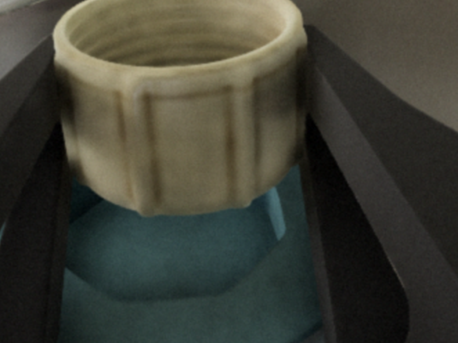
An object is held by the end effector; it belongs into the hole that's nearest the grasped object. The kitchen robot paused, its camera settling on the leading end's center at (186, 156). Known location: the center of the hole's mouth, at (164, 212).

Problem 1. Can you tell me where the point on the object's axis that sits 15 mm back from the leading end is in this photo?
(181, 76)
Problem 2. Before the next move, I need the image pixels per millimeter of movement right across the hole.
5.7
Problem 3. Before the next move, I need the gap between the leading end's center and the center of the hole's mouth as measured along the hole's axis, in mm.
13
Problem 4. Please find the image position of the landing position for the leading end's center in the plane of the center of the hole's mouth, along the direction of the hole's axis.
(191, 212)
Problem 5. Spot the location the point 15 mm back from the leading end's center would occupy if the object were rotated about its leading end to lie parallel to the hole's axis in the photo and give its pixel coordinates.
(181, 82)
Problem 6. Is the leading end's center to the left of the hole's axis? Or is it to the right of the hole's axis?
Right
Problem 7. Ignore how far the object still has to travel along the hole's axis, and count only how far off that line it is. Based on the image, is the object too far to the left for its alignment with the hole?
No
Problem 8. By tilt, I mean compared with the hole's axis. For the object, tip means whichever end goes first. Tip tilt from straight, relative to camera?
7° toward the camera.
